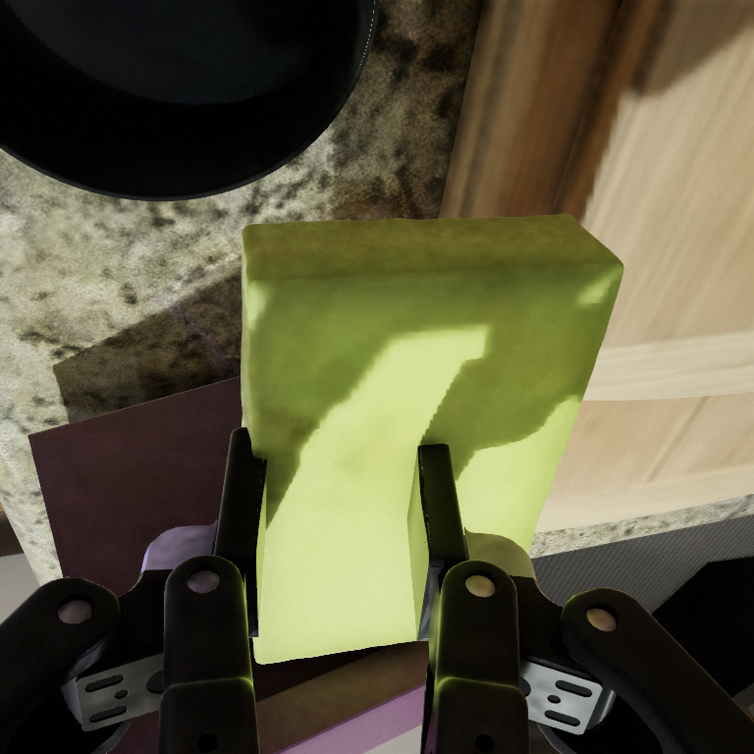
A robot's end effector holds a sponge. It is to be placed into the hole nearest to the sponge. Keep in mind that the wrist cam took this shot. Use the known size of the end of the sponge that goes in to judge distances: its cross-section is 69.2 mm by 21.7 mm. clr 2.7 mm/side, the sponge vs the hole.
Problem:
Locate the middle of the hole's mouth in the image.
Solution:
(301, 630)
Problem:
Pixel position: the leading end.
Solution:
(378, 614)
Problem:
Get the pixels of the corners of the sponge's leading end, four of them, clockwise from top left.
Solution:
(248, 602), (480, 566), (506, 627), (258, 672)
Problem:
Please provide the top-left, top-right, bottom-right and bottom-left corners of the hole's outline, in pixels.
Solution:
(149, 639), (399, 541), (444, 622), (179, 738)
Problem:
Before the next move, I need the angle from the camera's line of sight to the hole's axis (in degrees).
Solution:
22.9
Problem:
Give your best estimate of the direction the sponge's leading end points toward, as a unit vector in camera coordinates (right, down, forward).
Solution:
[-0.09, 0.78, 0.62]
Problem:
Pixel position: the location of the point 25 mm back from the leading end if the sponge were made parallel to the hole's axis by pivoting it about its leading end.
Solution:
(389, 571)
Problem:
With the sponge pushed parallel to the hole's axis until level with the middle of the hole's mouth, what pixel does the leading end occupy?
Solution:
(377, 619)
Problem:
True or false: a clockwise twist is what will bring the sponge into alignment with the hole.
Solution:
False
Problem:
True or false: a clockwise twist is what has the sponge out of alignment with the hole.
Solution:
True
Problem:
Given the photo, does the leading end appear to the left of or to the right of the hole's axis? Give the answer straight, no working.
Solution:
Right
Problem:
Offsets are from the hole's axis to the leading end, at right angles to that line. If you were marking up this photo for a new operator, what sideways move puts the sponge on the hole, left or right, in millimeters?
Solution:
Left, 20 mm
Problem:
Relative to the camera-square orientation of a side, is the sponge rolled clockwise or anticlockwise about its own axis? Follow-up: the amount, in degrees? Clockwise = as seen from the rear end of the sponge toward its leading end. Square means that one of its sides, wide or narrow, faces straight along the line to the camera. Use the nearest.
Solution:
21.7° anticlockwise
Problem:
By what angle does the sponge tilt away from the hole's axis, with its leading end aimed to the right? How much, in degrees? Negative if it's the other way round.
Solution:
2.4
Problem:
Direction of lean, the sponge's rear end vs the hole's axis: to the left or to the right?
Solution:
Left
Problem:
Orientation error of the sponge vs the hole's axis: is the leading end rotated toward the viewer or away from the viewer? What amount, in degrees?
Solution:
9.9° toward
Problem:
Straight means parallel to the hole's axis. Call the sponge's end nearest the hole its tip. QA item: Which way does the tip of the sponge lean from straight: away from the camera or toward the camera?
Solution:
The tip leans 9.9° toward the camera.
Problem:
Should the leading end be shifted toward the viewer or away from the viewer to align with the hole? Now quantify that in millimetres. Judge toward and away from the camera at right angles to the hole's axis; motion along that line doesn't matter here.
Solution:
7 mm toward
